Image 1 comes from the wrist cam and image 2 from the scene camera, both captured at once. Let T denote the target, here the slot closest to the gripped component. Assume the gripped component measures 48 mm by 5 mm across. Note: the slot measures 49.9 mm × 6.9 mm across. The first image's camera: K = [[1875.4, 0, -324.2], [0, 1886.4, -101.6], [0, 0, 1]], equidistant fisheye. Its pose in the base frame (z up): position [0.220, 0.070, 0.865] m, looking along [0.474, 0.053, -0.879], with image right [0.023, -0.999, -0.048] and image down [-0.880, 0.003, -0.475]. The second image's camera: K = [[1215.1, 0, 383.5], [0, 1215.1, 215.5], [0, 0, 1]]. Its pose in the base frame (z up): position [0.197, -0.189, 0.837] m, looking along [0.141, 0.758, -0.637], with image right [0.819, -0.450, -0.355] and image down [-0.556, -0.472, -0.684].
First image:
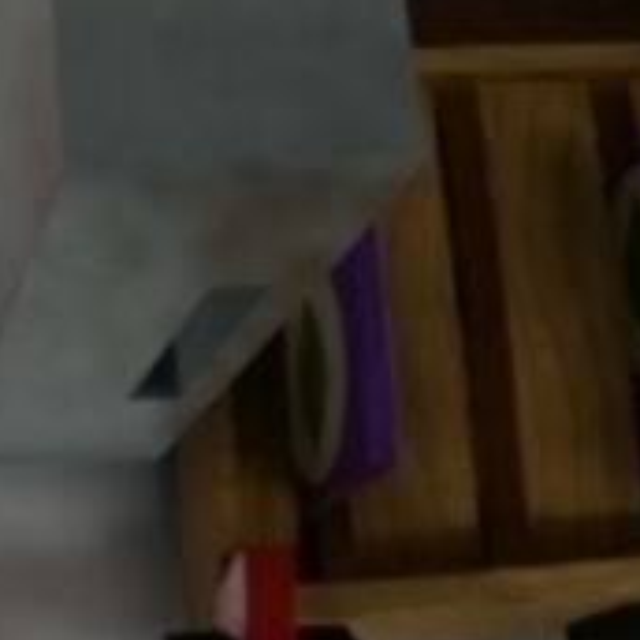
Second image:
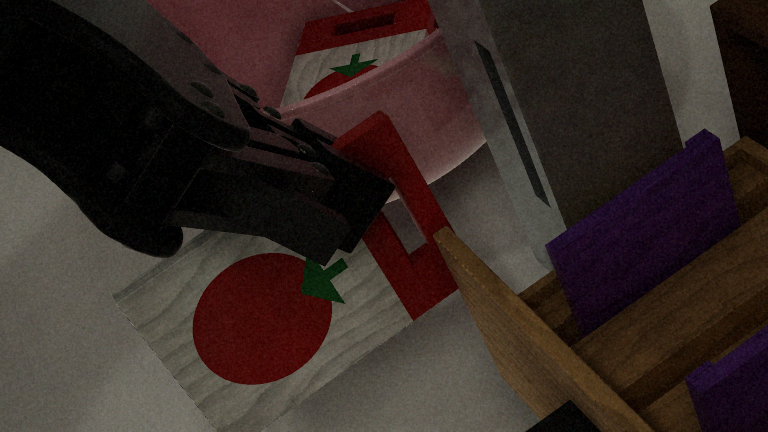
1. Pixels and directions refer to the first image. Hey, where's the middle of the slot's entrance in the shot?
(192, 349)
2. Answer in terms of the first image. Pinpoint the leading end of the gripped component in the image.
(249, 571)
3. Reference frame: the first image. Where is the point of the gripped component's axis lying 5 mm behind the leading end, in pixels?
(251, 616)
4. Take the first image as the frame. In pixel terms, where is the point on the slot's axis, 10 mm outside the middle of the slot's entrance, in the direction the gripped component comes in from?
(197, 434)
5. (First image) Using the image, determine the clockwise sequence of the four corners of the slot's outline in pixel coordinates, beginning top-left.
(209, 287), (273, 284), (178, 398), (125, 400)
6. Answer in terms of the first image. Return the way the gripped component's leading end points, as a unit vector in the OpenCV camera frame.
[0.03, -0.89, 0.45]
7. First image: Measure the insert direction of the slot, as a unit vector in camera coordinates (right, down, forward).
[0.02, -0.88, 0.47]
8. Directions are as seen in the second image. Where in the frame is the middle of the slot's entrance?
(514, 127)
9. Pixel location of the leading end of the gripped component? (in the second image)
(431, 194)
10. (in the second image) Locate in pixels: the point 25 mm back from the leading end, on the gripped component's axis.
(341, 258)
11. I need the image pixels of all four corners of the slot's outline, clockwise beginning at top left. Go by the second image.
(473, 39), (489, 50), (551, 208), (535, 195)
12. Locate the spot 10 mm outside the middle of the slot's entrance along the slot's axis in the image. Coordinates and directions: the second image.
(479, 151)
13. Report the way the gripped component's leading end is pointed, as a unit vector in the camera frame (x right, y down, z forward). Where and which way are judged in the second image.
[0.81, -0.57, 0.12]
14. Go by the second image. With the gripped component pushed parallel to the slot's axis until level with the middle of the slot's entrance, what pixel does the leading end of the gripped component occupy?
(523, 132)
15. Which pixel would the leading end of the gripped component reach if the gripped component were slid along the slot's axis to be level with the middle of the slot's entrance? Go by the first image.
(234, 344)
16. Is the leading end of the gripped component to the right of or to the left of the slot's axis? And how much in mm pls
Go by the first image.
5 mm right
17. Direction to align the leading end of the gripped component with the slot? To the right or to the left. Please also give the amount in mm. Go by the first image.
5 mm left
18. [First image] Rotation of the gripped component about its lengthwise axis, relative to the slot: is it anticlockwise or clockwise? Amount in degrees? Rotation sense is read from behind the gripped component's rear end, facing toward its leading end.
9° anticlockwise
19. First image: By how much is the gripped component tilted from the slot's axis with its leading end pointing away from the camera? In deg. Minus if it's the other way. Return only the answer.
-1
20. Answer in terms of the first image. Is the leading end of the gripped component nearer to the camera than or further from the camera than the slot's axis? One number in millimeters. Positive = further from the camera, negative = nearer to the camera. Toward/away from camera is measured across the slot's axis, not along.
0
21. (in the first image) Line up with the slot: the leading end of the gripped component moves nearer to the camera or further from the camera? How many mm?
0 mm
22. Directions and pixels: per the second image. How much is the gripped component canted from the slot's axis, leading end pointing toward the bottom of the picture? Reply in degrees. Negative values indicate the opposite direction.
-1
